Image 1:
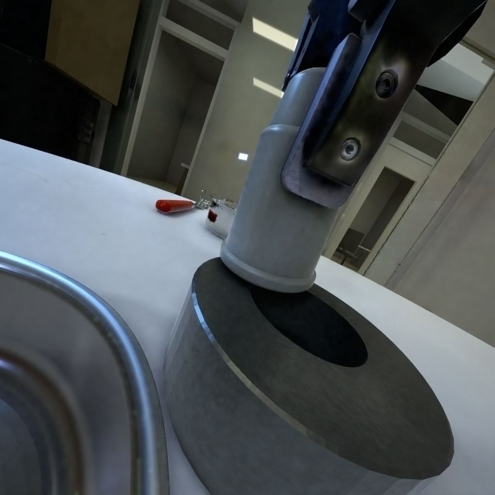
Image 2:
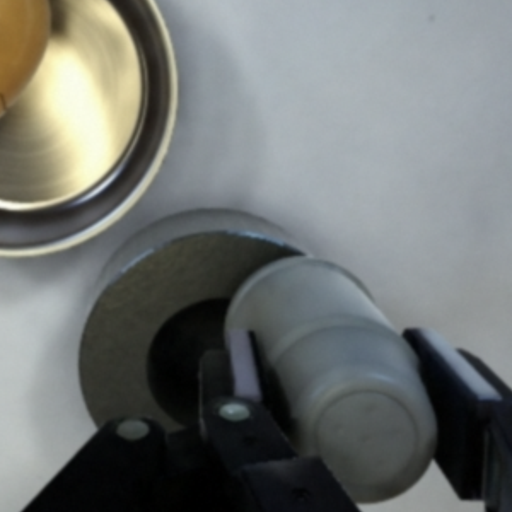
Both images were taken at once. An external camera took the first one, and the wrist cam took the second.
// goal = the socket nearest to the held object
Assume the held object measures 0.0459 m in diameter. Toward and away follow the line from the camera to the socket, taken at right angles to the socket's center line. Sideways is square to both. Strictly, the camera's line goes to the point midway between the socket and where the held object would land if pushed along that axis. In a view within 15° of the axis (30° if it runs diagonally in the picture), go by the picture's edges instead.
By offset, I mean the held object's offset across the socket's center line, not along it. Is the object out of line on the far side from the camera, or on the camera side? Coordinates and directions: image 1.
On the far side from the camera, 14 mm.
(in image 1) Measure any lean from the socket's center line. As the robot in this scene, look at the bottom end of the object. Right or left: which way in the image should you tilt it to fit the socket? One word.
left
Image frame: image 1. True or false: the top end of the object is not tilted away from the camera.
True
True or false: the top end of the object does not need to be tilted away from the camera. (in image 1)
False
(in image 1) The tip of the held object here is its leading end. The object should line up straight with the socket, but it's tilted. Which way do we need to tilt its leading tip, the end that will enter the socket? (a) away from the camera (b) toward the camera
b
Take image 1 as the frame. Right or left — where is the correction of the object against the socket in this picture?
Right
